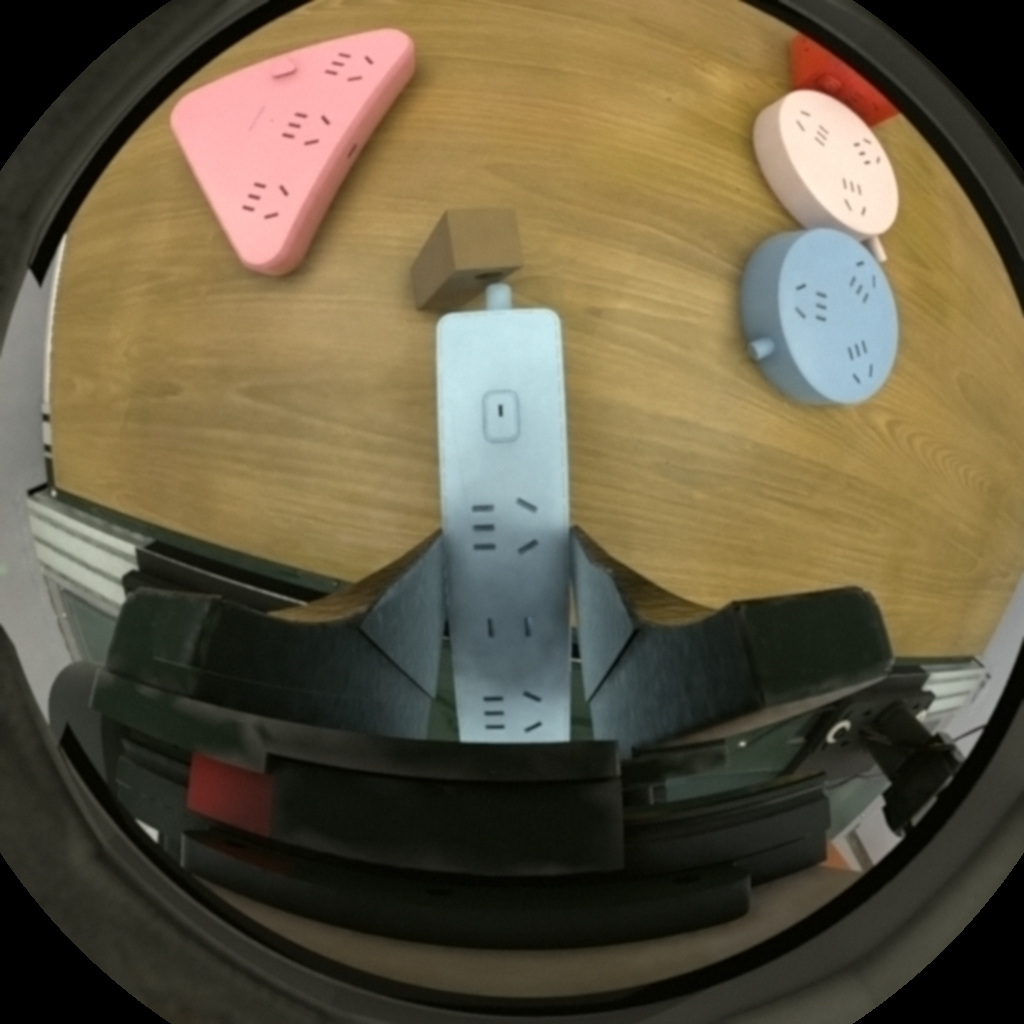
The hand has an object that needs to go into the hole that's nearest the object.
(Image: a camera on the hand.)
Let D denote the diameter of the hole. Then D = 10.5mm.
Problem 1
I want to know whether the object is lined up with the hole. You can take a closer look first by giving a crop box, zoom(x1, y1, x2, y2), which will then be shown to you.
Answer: zoom(440, 250, 560, 370)
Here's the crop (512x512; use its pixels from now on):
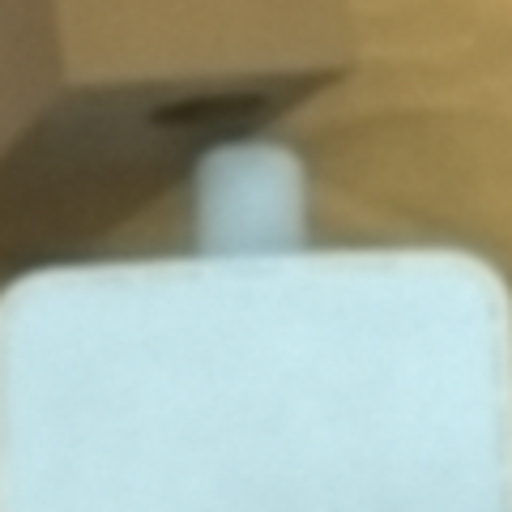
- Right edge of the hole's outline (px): (269, 99)
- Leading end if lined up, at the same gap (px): (213, 148)
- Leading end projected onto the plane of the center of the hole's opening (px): (241, 125)
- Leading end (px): (247, 162)
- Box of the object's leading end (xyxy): [194, 140, 301, 183]
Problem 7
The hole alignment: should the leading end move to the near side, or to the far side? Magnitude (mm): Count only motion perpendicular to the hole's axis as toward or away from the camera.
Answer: Near side, 9.0 mm
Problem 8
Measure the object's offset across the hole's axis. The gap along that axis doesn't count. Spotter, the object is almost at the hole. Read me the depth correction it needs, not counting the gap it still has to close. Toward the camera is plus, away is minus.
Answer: +9.0 mm
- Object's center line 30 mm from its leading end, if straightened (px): (298, 485)
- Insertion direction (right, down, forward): [-0.15, -0.93, -0.33]
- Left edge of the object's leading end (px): (194, 165)
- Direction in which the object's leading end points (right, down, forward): [-0.04, -1.00, -0.09]
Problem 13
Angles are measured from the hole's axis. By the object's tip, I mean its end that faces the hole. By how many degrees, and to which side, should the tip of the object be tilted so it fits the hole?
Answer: 6.3° to the left
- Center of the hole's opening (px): (207, 108)
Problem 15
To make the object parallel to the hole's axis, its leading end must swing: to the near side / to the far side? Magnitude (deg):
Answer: Near side, 14.5 degrees
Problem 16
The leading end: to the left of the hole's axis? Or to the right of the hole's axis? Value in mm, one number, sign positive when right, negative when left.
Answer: 2.7
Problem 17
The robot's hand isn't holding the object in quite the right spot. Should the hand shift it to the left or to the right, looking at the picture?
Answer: It should shift it to the left.
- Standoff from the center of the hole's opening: 3.6 mm
